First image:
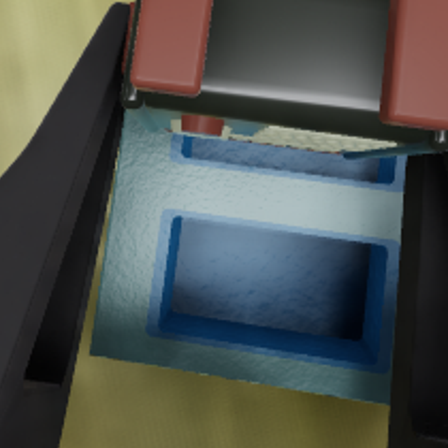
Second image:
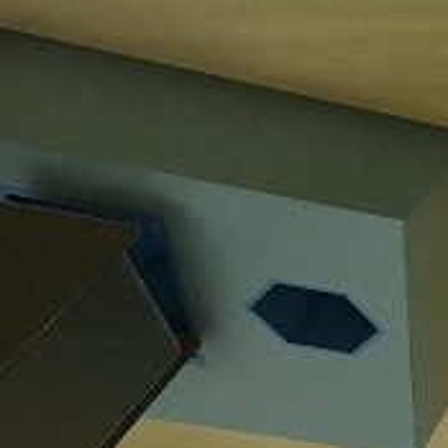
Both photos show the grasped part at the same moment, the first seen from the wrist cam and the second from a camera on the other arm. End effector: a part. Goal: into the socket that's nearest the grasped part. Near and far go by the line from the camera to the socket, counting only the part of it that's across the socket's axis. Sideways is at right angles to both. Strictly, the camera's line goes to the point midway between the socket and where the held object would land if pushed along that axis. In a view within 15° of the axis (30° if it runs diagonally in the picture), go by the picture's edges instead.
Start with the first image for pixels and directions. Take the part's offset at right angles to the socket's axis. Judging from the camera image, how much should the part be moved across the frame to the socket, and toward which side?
8 mm toward the right
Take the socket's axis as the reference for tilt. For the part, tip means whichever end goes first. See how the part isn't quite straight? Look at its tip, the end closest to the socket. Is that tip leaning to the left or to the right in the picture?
Left
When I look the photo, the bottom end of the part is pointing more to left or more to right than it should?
left
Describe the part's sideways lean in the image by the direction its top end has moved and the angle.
Right, 6.1°
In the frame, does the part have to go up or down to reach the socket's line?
It has to go down in the frame.
